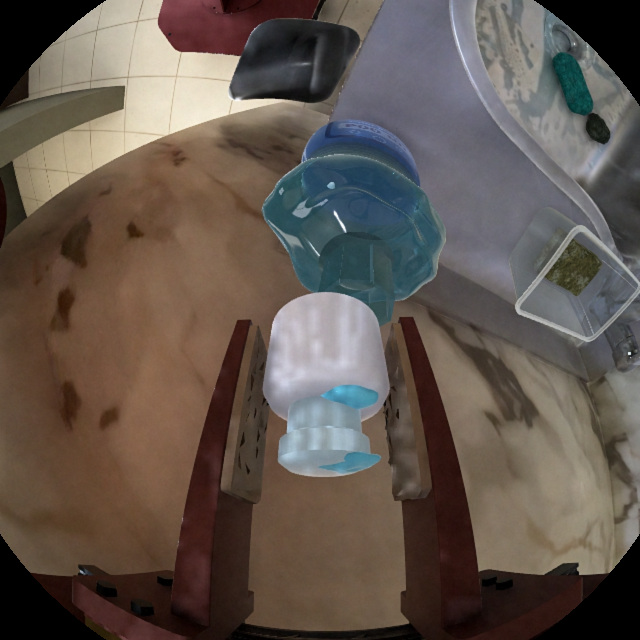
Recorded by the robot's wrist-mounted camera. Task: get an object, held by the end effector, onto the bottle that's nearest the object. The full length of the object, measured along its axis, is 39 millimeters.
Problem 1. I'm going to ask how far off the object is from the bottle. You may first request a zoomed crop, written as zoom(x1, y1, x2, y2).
zoom(200, 220, 520, 540)
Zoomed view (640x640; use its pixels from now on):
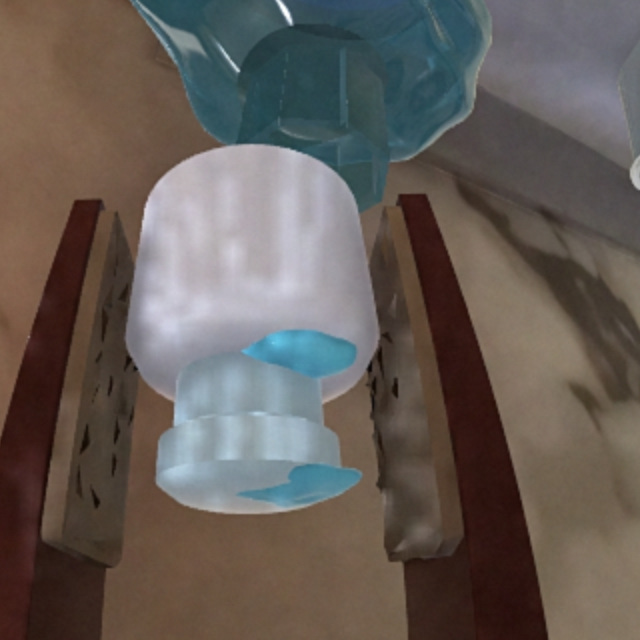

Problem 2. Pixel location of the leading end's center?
[251, 229]

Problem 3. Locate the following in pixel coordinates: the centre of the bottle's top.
[311, 176]

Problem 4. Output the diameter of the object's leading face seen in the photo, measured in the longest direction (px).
213 px

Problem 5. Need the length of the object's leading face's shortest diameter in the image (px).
147 px

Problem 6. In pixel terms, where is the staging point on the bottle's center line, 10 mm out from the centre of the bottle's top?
[308, 226]

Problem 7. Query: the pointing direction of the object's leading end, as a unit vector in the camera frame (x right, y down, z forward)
[0.00, -0.70, 0.72]

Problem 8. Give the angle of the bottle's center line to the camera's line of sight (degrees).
46°

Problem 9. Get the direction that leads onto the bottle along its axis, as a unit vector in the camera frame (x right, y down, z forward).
[0.14, -0.75, 0.65]

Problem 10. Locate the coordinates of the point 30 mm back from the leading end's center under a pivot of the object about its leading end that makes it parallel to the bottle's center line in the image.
[218, 432]

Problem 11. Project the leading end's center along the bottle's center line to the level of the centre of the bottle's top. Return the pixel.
[260, 169]

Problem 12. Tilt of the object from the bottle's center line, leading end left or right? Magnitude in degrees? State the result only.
Left, 7°

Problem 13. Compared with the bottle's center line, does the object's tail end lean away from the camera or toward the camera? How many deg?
Toward, 5°

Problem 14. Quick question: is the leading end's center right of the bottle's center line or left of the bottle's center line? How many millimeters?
Left, 8.2 mm

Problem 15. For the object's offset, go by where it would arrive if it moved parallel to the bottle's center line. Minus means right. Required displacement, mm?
-8.2 mm
